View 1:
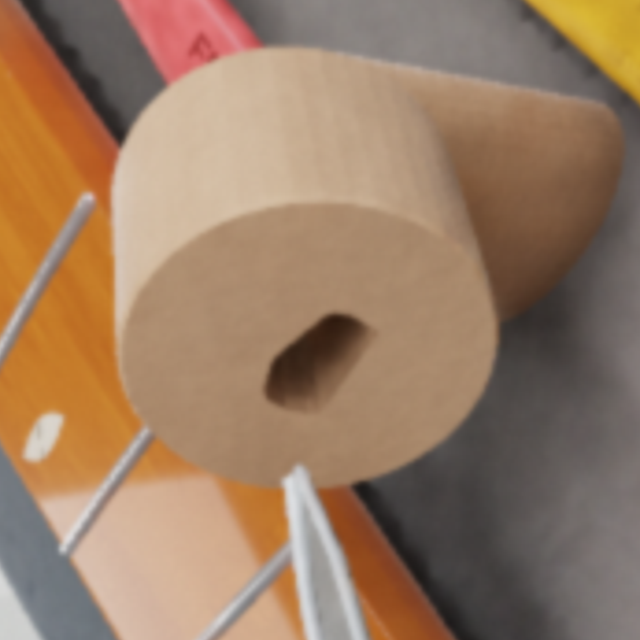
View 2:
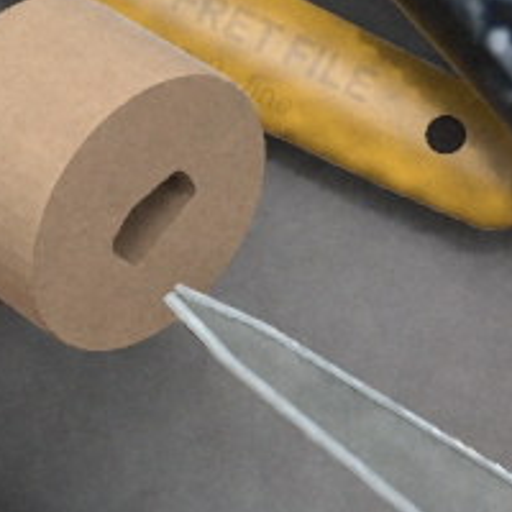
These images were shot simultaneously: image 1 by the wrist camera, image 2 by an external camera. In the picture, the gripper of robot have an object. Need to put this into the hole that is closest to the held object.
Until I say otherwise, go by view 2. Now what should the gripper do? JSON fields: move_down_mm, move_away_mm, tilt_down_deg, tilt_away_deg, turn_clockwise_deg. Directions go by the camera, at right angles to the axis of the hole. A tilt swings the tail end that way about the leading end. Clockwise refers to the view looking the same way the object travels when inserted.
{"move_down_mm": -5.7, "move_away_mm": 0.5, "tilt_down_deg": -1, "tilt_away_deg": -5, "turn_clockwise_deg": 0}
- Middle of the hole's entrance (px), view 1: [313, 363]
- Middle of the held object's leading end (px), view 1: [295, 474]
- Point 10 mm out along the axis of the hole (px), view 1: [326, 442]
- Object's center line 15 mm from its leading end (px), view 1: [327, 611]
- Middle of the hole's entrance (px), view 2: [151, 216]
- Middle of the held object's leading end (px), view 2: [171, 293]
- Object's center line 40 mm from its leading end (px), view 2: [454, 494]
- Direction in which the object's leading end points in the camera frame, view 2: [-0.61, -0.52, 0.59]
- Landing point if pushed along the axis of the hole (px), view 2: [119, 257]
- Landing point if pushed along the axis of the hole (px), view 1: [285, 406]
